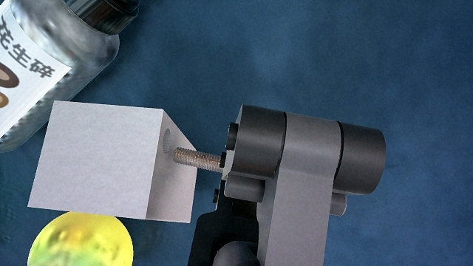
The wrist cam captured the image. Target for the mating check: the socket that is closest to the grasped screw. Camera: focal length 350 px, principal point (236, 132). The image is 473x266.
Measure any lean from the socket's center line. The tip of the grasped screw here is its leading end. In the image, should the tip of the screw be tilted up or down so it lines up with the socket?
down

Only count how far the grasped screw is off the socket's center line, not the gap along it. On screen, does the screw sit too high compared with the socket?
No

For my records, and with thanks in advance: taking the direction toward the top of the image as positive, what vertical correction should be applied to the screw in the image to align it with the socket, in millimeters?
+6 mm

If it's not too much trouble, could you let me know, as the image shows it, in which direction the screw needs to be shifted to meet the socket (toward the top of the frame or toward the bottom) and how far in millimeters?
Toward the top of the frame, 6 mm

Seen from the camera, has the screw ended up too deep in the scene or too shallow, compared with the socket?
Too deep

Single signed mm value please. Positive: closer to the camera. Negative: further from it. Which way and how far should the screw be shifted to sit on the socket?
5
